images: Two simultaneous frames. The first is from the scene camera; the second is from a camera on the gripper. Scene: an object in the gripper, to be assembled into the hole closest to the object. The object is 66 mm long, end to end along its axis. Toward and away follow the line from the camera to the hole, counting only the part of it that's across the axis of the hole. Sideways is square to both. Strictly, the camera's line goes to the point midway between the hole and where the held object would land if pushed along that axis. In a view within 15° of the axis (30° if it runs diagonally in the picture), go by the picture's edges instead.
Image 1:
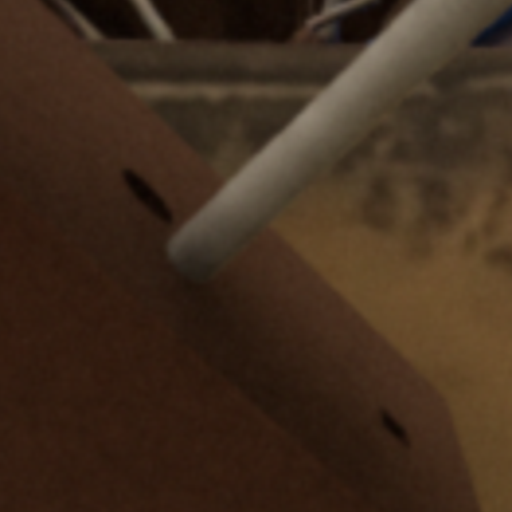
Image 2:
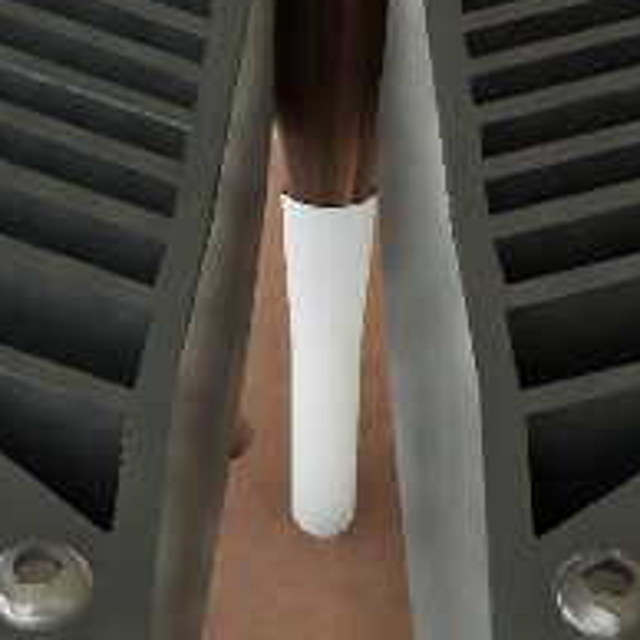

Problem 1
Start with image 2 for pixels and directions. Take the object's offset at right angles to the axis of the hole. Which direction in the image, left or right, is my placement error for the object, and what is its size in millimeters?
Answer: Right, 8.1 mm

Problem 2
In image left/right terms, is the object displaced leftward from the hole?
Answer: No

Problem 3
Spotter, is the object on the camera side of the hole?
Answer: Yes

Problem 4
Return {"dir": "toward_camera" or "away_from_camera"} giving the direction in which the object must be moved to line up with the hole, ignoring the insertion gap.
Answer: {"dir": "away_from_camera"}

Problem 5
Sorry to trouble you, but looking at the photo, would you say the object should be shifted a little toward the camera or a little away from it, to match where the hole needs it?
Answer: away

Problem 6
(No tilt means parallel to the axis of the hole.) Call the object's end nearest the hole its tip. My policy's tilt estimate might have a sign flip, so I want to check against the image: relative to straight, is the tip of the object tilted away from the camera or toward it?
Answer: The tip is tilted away from the camera.

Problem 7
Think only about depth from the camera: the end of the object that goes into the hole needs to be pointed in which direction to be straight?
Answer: Toward the camera
